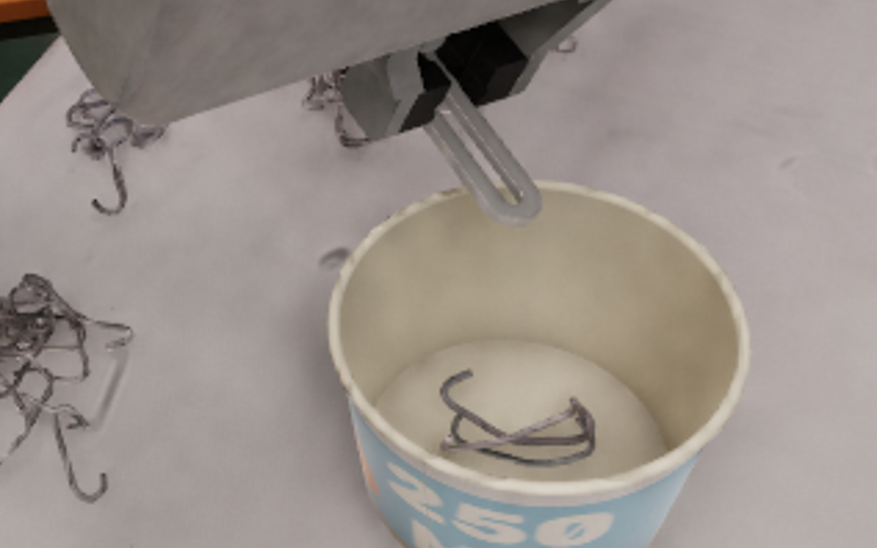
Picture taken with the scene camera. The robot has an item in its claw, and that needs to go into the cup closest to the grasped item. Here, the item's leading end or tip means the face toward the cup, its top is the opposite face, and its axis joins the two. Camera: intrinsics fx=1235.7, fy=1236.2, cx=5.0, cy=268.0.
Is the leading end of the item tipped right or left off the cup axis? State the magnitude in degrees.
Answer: left, 19°
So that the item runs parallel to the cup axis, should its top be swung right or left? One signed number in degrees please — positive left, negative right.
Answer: 19
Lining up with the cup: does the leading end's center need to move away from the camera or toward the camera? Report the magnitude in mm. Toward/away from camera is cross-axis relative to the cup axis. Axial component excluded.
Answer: toward, 23.1 mm
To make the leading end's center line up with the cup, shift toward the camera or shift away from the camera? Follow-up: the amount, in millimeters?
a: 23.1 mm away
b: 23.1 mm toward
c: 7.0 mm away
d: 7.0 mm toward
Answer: b
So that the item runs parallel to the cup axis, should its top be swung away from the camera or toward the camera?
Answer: away
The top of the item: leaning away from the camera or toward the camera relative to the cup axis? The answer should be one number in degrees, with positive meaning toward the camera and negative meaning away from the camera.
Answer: 5
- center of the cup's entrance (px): (528, 319)
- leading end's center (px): (451, 128)
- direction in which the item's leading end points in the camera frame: [-0.06, 0.51, 0.86]
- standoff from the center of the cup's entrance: 41.8 mm
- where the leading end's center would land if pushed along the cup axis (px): (446, 242)
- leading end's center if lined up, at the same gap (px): (543, 205)
